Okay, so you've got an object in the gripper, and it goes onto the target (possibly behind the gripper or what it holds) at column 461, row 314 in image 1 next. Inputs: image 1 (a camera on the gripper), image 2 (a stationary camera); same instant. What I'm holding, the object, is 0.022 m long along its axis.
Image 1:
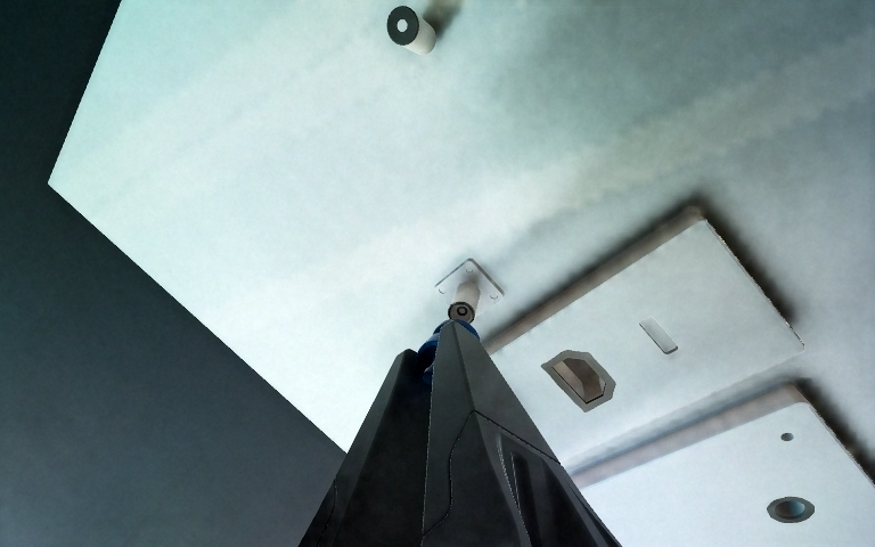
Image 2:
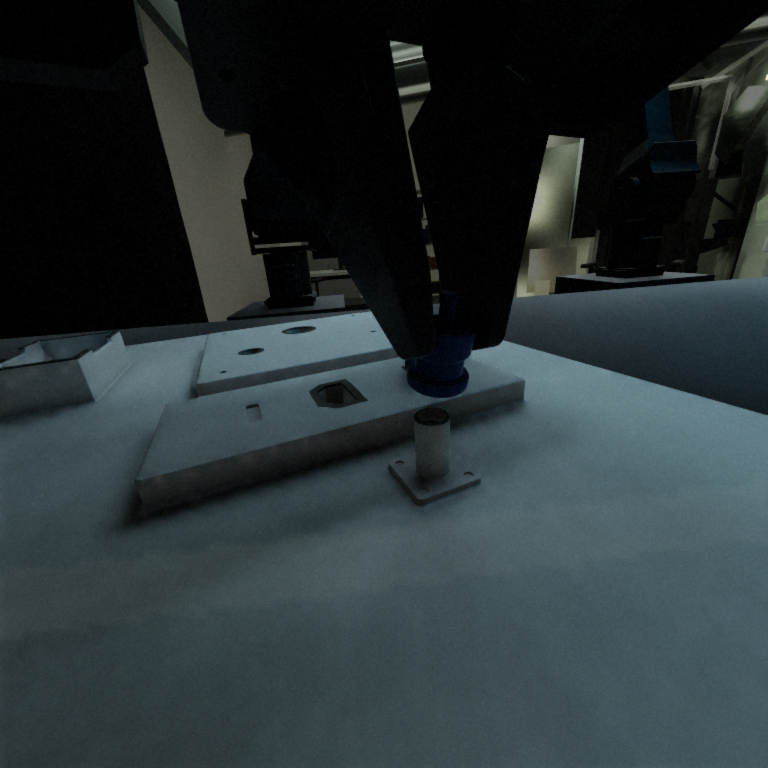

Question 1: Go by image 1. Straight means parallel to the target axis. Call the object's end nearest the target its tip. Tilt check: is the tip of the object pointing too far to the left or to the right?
right
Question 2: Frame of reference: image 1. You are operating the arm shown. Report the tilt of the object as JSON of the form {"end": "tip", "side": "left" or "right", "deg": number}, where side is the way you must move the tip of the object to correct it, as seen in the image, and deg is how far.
{"end": "tip", "side": "left", "deg": 10.6}
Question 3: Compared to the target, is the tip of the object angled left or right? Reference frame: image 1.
Right.
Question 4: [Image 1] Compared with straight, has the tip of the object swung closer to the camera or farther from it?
farther
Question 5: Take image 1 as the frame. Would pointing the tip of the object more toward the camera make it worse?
No
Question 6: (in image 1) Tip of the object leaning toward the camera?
No
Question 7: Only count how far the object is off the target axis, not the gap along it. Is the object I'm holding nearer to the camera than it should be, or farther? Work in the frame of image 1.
It's farther than it should be.
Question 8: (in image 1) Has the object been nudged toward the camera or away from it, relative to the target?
Away from it
